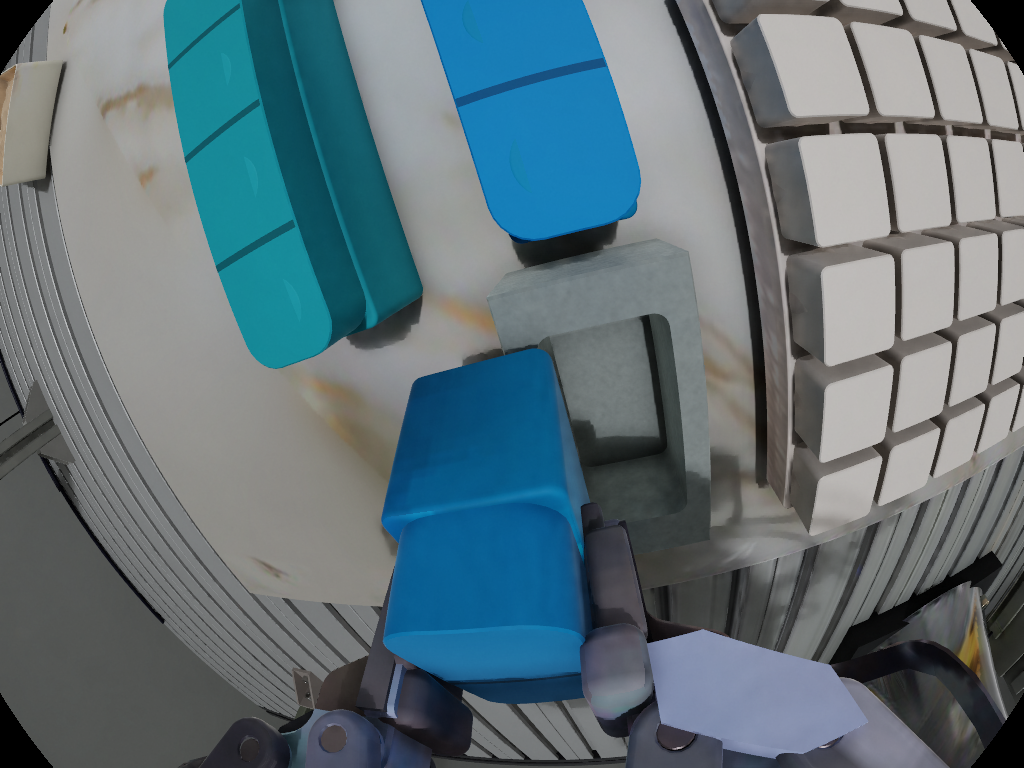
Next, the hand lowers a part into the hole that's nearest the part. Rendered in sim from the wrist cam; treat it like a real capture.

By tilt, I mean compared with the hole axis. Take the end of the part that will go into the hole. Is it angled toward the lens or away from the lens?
Toward the lens

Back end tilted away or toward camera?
away

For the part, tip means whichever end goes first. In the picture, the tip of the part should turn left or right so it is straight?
right

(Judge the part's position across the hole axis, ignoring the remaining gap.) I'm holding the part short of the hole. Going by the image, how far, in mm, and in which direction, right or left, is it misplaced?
29 mm, left

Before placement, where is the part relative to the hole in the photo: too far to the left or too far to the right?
It's too far to the left.

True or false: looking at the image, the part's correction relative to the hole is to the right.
True

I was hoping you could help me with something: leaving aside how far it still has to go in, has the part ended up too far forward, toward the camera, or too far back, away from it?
back
